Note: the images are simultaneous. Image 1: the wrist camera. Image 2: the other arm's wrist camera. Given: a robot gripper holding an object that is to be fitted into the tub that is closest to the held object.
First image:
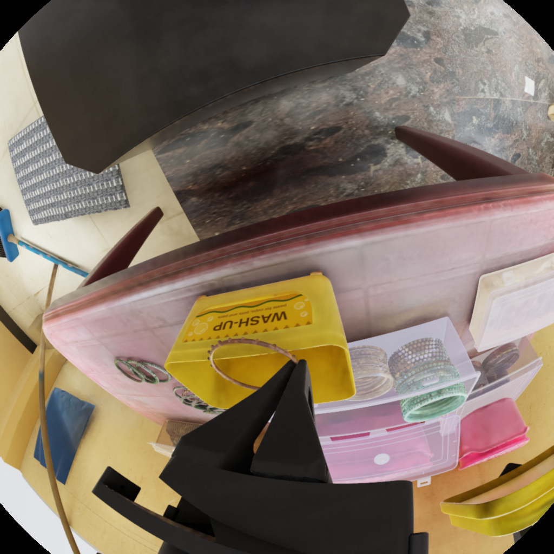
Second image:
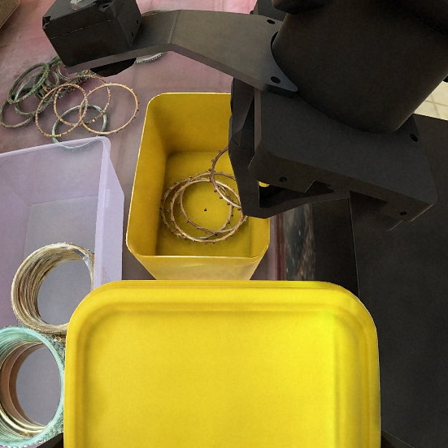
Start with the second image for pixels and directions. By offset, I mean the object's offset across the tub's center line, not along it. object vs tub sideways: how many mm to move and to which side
34 mm, left
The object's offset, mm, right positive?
34 mm
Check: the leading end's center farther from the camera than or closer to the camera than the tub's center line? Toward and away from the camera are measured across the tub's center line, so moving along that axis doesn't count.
closer
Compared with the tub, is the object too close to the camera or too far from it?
Too close
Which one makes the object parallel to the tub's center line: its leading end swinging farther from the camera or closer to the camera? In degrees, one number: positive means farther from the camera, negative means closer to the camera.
5
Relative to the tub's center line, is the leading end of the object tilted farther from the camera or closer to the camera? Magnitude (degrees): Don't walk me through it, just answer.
closer, 5 deg
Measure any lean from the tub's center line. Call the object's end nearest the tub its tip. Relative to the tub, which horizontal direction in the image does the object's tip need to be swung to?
Right
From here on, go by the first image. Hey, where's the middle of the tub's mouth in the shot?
(262, 386)
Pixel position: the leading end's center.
(255, 366)
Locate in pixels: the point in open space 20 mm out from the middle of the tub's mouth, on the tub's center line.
(259, 412)
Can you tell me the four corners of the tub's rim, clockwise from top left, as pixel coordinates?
(159, 362), (345, 340), (354, 397), (214, 408)
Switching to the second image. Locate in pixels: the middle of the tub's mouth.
(201, 164)
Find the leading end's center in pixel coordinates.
(256, 175)
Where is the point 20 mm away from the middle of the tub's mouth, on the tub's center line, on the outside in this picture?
(200, 146)
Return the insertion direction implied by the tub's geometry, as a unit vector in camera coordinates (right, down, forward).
[-0.02, 0.20, 0.98]
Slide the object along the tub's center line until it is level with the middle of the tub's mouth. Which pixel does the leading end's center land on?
(255, 178)
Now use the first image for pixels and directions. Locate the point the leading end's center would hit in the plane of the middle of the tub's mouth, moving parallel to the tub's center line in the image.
(256, 361)
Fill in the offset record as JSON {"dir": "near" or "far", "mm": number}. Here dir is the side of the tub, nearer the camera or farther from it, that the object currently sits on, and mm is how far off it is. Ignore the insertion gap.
{"dir": "near", "mm": 34}
